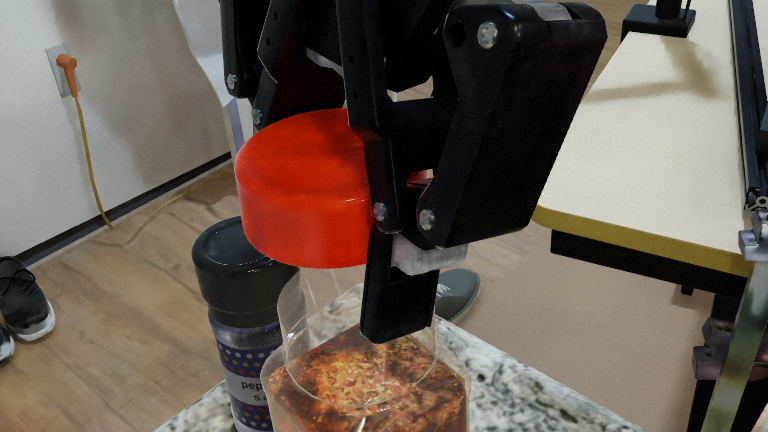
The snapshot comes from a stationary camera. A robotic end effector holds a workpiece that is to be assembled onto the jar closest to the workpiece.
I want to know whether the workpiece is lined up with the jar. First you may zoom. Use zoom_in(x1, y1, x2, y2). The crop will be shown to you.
zoom_in(200, 70, 500, 370)
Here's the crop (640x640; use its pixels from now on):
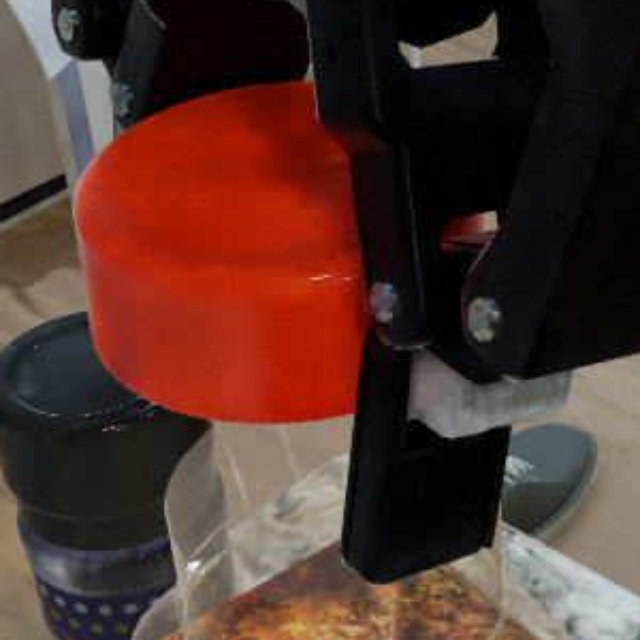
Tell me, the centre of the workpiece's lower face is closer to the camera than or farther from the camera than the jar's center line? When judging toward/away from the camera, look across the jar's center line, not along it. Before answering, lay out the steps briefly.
Leading end at (292, 303), jar at (332, 485)
Gap along the axis ≈ 31.7 mm
Pushed straight on, it lands at (314, 473)
Its miss has a component of 14.0 px farther from the camera
Scale that way ≈ 4.26 px/mm
Offset = 14.0 / 4.26 = 3.3 mm
=> Farther
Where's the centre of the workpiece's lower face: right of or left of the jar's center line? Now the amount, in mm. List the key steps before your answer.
Leading end at (292, 303), jar at (332, 485)
Gap along the axis ≈ 31.7 mm
Pushed straight on, it lands at (314, 473)
Its miss has a component of 16.3 px left
Scale that way ≈ 6.57 px/mm
Offset = 16.3 / 6.57 = 2.5 mm
=> 2.5 mm left
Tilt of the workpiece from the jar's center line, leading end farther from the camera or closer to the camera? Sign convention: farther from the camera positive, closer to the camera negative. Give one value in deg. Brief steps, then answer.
If it were straight, the workpiece would be seen about 56° from end-on
It's seen about 57° from end-on
Its upper end leans 57 - 56 = 1° farther from the camera, so its leading end points closer to the camera
=> -1
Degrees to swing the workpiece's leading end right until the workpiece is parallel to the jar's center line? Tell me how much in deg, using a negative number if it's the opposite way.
1
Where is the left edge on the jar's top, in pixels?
(163, 506)
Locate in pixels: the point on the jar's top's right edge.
(499, 463)
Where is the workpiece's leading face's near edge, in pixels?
(307, 425)
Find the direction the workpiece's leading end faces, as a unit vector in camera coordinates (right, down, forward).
[0.06, 0.83, 0.56]
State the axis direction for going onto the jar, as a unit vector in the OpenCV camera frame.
[0.07, 0.82, 0.57]
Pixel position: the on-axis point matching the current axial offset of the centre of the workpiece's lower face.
(311, 314)
